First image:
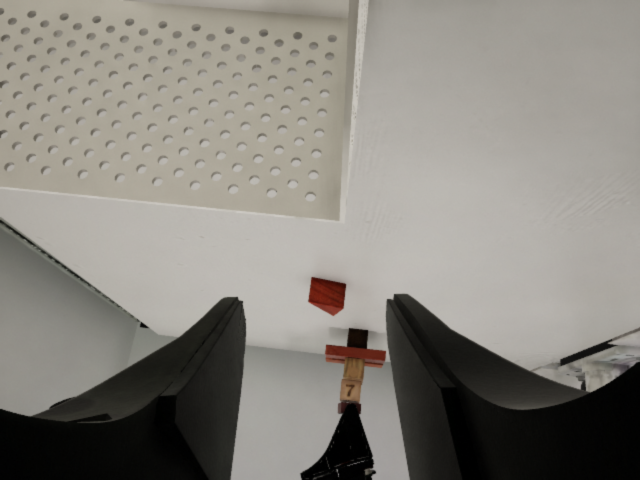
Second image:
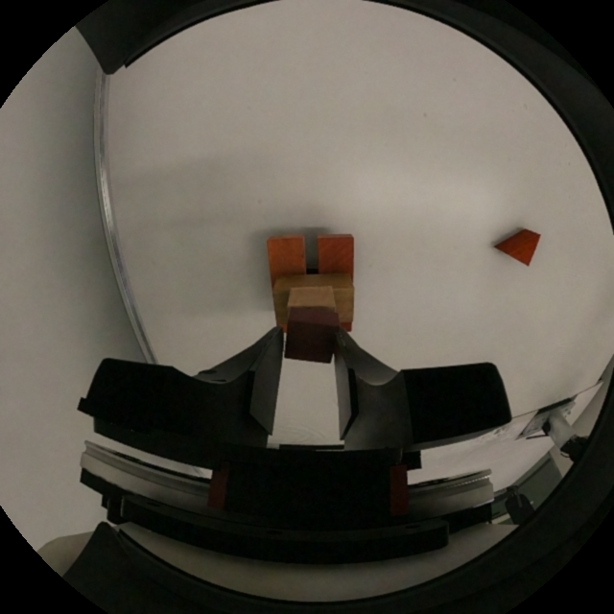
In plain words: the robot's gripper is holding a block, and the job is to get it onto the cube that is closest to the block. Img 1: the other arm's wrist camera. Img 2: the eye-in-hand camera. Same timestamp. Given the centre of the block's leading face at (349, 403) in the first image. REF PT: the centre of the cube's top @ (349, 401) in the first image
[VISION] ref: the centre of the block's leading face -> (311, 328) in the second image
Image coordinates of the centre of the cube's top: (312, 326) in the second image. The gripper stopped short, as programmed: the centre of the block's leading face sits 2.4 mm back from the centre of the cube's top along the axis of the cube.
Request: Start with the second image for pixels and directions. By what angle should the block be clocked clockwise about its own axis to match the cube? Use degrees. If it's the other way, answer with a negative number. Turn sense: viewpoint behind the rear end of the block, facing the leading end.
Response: -11

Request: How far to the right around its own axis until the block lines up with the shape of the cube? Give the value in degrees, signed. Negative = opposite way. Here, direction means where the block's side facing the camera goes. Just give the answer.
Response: -11

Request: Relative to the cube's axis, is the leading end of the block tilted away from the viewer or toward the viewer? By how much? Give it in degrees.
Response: 3° toward

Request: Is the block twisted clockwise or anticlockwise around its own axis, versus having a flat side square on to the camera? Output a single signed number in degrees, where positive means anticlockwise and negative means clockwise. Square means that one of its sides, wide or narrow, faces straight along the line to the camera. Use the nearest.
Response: -6

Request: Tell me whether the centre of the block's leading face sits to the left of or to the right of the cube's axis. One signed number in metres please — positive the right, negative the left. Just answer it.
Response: -0.001

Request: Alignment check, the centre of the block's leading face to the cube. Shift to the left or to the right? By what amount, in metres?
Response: 0.001 m right
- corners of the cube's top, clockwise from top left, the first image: (339, 399), (359, 401), (359, 403), (339, 401)
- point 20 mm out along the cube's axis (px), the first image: (348, 415)
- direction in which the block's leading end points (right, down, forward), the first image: [0.07, -0.93, 0.36]
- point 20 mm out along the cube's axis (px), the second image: (311, 346)
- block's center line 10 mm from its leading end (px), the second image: (310, 338)
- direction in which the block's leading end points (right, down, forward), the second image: [0.04, -0.52, 0.85]
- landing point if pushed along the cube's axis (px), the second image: (311, 326)
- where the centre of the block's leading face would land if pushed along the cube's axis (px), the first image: (349, 401)

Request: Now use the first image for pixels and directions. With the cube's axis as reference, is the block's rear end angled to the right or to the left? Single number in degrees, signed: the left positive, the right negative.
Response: -3
